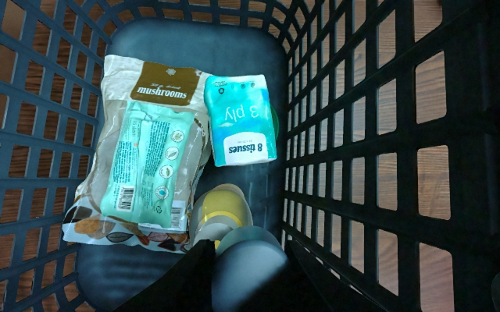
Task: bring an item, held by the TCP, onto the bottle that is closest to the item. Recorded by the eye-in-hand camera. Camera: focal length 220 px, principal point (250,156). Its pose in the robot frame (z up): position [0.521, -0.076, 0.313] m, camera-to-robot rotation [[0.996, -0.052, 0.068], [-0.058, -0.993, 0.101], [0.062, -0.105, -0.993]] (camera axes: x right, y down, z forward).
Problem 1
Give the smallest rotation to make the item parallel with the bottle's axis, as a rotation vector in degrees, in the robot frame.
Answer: [1, 1, 0]
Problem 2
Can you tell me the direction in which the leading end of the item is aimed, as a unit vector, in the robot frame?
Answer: [0.01, -0.02, -1.00]
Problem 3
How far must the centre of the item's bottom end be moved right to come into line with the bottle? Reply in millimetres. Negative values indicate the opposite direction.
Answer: -17
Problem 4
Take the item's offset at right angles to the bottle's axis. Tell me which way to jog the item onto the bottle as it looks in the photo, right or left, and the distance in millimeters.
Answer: Left, 17 millimeters
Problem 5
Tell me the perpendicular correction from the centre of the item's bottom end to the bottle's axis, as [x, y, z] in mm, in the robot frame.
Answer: [-16.5, 1.5, 0.0]
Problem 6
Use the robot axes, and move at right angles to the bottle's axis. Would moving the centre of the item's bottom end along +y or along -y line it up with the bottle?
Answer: +y
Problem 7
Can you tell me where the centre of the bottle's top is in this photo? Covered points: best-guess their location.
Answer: (216,248)
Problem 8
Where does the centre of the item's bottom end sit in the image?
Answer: (249,261)
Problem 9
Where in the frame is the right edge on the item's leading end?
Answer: (283,262)
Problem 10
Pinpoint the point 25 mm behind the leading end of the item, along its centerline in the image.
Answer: (252,286)
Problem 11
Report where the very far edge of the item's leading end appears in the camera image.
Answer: (247,298)
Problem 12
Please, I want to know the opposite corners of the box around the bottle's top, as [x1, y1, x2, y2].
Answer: [192, 223, 240, 273]
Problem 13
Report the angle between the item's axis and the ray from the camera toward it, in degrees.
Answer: 19 degrees
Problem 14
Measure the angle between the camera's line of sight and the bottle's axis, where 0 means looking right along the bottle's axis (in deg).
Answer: 17 degrees
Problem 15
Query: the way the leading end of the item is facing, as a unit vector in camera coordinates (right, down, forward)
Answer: [-0.05, 0.12, 0.99]
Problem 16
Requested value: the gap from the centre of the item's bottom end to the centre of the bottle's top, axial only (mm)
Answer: 19 mm
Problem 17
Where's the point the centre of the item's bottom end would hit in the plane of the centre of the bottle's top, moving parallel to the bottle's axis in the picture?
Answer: (247,248)
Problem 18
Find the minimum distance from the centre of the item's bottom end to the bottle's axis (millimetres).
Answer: 17 mm
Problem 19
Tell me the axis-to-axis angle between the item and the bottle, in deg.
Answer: 1 degree
